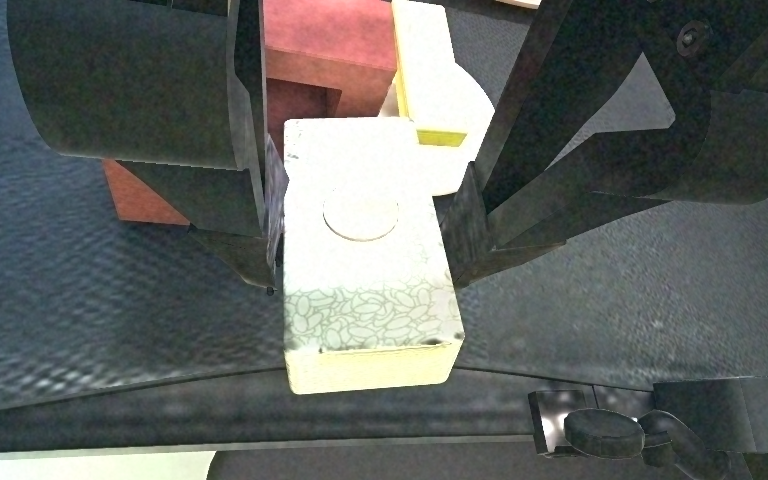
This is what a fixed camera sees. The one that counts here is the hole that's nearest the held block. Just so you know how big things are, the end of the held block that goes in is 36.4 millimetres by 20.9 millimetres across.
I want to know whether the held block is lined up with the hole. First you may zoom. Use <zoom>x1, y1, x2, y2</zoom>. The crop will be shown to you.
<zoom>160, 30, 610, 480</zoom>
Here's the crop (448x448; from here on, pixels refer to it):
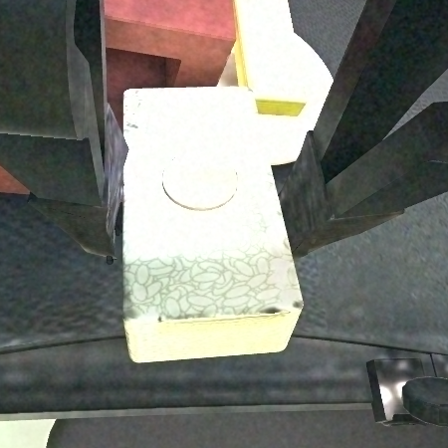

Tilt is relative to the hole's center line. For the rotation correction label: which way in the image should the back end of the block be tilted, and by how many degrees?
Left, 3°

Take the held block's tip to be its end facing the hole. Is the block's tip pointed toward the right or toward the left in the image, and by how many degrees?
Toward the left, 3°

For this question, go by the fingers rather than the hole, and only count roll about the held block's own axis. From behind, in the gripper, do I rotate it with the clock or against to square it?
with

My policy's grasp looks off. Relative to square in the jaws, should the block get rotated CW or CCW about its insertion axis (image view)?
CW

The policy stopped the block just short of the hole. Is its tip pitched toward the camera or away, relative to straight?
Its tip is pitched away from the camera.

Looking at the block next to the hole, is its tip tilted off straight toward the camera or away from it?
Its tip is tilted off away from the camera.

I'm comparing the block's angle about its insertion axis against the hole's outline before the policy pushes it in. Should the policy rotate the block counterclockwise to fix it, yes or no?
No.

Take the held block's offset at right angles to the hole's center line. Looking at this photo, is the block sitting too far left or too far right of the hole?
It's sitting too far right.

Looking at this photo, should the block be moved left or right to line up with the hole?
It should be moved left.

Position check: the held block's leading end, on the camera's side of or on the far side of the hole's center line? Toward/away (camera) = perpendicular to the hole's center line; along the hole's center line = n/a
far side

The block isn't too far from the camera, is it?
Yes, it is.

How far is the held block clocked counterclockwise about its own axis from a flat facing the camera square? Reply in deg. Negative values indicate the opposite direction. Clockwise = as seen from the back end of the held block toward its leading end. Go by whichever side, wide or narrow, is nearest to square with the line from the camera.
-7

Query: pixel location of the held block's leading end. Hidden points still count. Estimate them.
[187, 114]

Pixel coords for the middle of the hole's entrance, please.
[108, 76]

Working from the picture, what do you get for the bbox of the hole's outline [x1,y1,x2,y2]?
[36, 35, 182, 110]

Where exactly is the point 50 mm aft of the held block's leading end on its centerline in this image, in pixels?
[206, 257]

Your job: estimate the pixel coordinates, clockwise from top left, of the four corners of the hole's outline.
[36, 35], [182, 59], [166, 110], [38, 92]

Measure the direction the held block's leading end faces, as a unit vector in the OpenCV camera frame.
[-0.13, -0.78, 0.61]

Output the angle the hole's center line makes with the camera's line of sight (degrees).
48°

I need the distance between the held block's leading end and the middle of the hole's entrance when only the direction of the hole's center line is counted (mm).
8.1 mm

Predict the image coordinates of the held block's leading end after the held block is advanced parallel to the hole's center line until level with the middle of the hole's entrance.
[187, 93]

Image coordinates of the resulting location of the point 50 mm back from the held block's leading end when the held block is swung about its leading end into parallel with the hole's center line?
[194, 275]
